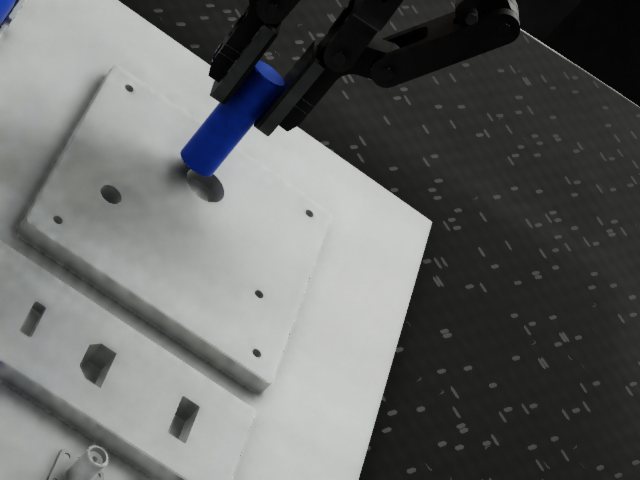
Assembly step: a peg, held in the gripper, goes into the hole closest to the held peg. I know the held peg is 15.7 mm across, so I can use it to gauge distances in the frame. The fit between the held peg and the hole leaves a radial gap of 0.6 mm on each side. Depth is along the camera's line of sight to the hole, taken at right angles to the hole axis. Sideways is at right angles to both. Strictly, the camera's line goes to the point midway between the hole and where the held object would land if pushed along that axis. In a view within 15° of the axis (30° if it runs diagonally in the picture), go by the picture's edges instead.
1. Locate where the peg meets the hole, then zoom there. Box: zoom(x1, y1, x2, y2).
zoom(110, 40, 320, 250)
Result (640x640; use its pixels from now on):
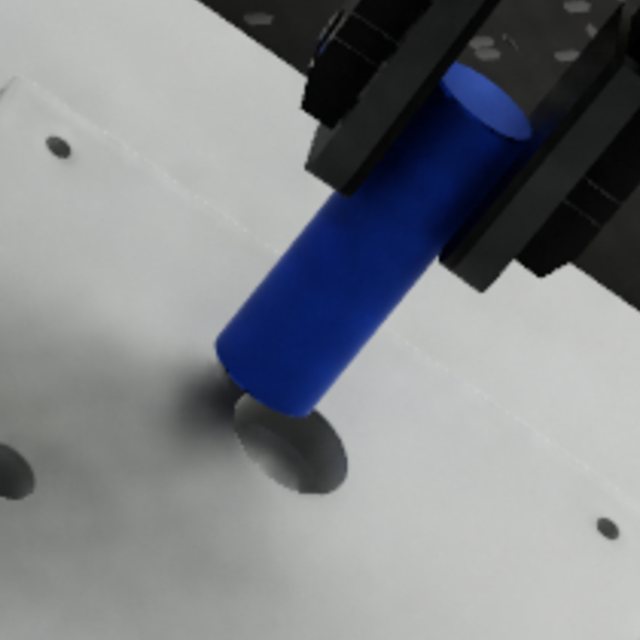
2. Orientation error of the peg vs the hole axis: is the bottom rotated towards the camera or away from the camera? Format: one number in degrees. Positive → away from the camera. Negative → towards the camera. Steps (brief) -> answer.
If it were straight, the peg would be seen about 52° from end-on
It's seen about 68° from end-on
Its top leans 68 - 52 = 16° away from the camera, so its bottom points towards the camera
=> -16
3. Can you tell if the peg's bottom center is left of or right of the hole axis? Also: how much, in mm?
8.4 mm left
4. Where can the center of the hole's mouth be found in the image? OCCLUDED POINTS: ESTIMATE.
x=291, y=441
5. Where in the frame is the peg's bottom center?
x=261, y=377
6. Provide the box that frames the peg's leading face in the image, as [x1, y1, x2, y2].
[212, 335, 310, 419]
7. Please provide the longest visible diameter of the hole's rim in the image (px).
131
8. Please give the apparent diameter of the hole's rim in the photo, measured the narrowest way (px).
79
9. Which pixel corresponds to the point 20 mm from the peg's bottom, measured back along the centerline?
x=351, y=265
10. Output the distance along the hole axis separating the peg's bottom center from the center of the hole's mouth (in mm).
5.5
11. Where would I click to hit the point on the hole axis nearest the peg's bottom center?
x=313, y=416
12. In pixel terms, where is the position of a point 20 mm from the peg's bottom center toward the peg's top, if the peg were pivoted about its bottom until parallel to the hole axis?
x=341, y=283
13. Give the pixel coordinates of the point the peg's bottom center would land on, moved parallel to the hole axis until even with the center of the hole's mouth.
x=240, y=402
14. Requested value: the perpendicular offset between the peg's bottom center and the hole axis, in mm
8.5
